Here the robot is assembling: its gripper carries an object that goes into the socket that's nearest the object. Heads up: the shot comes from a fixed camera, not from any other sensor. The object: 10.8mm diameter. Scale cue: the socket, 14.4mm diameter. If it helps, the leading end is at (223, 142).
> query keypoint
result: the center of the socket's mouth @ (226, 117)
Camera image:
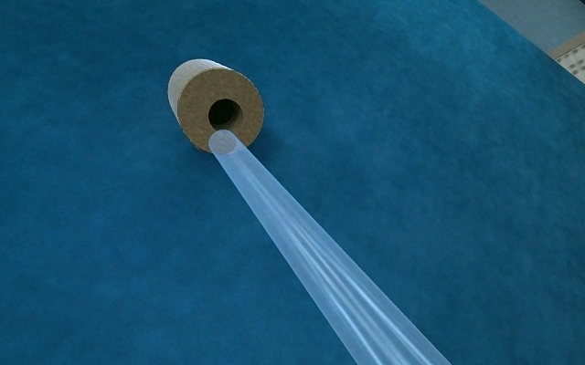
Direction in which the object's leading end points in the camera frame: [-0.58, -0.57, 0.58]
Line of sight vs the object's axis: 32°
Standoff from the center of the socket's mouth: 9 mm
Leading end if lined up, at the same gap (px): (234, 124)
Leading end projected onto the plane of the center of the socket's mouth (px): (216, 134)
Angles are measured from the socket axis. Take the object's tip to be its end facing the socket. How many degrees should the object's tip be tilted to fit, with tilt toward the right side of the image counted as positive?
2°
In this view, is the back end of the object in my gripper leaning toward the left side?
No
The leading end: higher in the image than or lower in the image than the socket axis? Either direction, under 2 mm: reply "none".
Lower
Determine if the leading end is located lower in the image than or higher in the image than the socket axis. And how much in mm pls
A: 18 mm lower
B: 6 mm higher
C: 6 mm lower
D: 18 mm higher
C
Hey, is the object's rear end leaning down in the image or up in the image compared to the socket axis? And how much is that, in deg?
3° down
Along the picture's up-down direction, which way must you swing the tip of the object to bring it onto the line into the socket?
Downward
